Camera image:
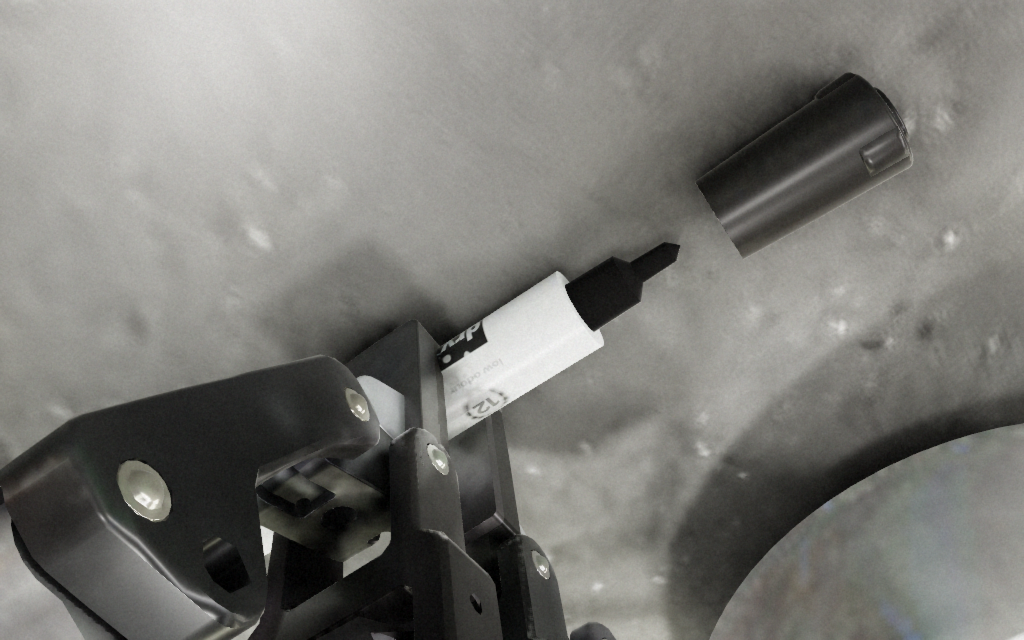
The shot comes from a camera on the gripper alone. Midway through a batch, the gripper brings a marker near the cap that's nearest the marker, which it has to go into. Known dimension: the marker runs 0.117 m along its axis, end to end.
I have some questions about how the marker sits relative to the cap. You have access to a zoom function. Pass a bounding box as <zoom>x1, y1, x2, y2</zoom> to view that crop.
<zoom>520, 120, 760, 360</zoom>
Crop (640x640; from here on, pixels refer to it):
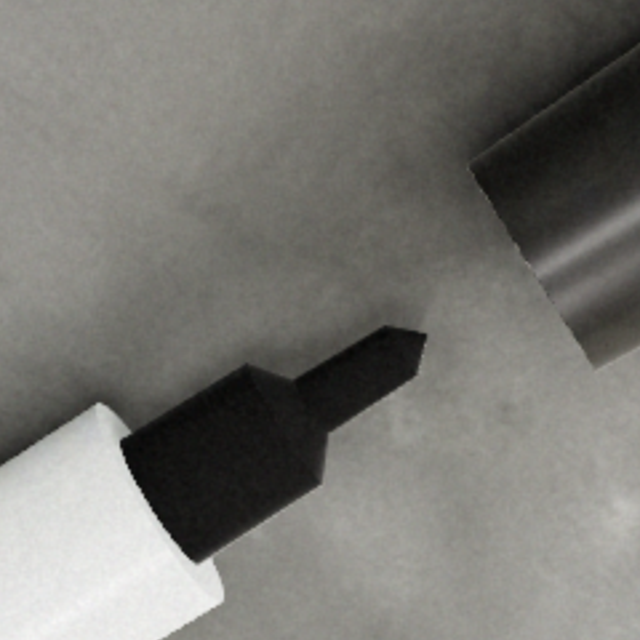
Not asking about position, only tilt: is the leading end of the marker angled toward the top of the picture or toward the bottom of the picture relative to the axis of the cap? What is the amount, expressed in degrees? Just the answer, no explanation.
0°
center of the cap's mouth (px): (530, 268)
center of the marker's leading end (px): (427, 333)
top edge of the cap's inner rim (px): (487, 199)
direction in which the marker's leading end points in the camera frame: [0.82, -0.52, -0.21]
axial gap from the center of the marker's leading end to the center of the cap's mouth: 0.0078 m
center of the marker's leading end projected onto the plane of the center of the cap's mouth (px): (531, 269)
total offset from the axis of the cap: 0.0017 m
